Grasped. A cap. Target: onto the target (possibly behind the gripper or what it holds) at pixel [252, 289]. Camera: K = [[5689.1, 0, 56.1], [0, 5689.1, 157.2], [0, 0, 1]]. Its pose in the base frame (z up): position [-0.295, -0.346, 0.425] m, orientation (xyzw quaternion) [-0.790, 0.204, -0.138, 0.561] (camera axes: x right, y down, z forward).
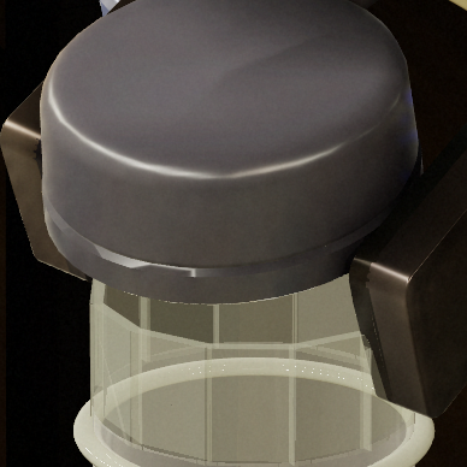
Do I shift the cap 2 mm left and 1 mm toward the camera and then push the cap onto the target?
No. That move goes the wrong way. Swing the cap's top 4° right and 14° away from the camera, pivoting on its leading end. Move the cap 2 mm right and 1 mm toward the camera. Then slide it straight on.

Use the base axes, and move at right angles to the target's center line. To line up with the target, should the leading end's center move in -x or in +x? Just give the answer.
+x

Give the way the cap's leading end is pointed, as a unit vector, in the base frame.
[0.18, 0.17, -0.97]

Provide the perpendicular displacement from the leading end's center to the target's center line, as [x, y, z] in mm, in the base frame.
[0.9, -2.0, 0.0]

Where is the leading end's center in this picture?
(235, 196)

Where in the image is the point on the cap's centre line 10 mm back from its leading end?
(228, 116)

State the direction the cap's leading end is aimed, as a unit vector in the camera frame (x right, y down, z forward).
[0.09, 0.84, 0.54]

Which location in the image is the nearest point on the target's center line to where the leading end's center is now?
(252, 200)

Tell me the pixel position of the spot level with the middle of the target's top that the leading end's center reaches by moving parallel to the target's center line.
(235, 285)
